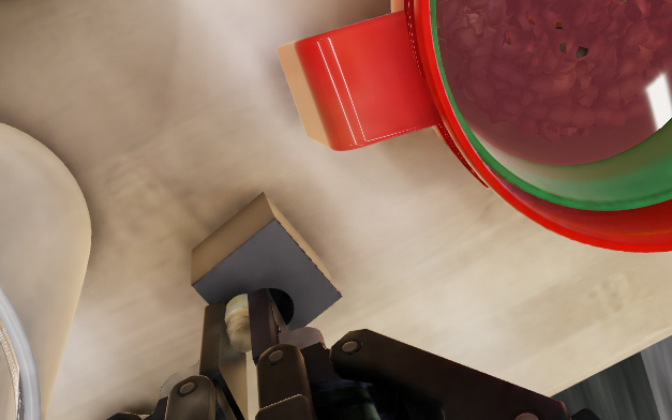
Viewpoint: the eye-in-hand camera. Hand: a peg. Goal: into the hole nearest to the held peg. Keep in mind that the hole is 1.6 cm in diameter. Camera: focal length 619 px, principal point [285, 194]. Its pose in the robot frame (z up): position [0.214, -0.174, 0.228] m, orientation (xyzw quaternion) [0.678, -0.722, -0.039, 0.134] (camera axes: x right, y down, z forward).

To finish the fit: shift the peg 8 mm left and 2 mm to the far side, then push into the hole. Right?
Not yet. That move goes the wrong way. Swing the peg's rear end 6 degrees right and 2 degrees to the far side, pivoting on its leading end. Move the peg 8 mm right and 2 mm to the far side. Then guide it straight in.

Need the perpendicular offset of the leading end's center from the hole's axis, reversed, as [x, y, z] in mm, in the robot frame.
[-1.2, -8.4, 0.0]

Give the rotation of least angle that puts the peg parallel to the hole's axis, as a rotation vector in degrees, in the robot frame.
[6, -1, 0]

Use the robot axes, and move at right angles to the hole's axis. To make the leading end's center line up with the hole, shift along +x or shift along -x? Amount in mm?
-x, 1 mm

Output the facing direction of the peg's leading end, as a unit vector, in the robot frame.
[-0.02, -0.11, -0.99]

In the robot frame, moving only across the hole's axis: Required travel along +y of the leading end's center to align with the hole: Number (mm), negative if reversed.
-8
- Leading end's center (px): [245, 311]
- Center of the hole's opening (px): [270, 310]
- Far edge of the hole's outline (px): [275, 331]
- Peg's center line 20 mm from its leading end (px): [244, 338]
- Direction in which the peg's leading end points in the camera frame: [-0.03, -0.22, 0.97]
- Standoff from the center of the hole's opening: 2 mm
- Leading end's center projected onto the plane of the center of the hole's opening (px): [245, 309]
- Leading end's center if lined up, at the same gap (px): [271, 312]
